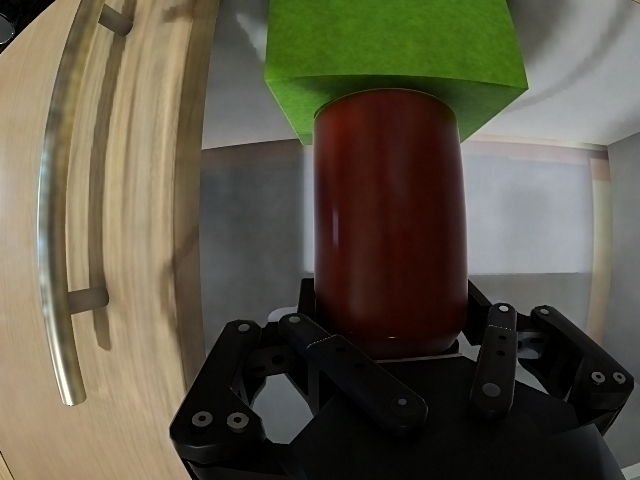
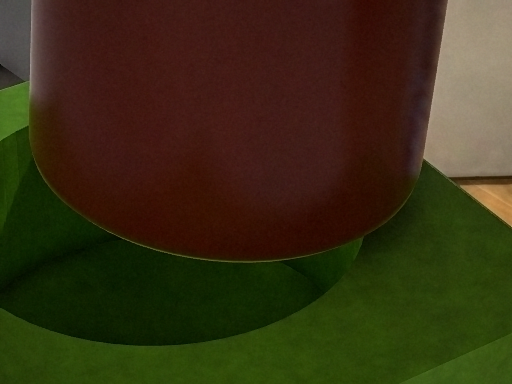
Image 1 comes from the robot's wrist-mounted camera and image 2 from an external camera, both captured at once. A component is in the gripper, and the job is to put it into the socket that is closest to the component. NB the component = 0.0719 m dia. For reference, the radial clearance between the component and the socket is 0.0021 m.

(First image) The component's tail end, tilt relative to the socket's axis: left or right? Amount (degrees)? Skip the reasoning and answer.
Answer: 1° right

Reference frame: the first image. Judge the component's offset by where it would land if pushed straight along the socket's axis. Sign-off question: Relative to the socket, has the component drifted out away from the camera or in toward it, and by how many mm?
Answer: In toward the camera, 15.2 mm

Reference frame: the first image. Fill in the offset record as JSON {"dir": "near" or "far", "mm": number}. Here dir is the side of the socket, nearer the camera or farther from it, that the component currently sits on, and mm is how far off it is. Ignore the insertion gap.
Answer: {"dir": "near", "mm": 15.2}

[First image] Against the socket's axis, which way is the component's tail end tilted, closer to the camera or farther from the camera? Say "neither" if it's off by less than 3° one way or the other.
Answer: closer

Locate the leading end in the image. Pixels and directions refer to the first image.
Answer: (384, 119)

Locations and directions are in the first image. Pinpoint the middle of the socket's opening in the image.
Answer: (382, 119)

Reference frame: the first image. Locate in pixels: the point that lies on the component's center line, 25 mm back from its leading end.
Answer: (387, 166)

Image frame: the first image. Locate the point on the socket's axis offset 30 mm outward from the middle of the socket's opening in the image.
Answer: (384, 171)

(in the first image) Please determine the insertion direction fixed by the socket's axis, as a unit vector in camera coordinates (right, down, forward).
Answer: [0.00, -1.00, -0.03]

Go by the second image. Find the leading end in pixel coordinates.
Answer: (224, 158)

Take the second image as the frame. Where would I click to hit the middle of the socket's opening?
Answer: (156, 211)

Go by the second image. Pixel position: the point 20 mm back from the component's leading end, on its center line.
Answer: (233, 64)

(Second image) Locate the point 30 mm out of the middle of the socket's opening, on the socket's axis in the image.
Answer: (154, 70)

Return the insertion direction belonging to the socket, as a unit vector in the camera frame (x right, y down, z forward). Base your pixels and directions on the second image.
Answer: [-0.01, 0.82, 0.58]

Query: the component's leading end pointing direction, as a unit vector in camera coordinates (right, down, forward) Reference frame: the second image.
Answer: [-0.08, 0.83, 0.55]

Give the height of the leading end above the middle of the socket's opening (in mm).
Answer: 5.6

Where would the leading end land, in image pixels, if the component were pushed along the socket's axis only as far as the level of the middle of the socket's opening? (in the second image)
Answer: (224, 183)

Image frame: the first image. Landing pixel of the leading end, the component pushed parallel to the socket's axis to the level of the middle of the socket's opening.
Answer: (384, 109)

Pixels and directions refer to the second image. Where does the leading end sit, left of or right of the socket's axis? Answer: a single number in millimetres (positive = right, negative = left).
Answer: 12.5
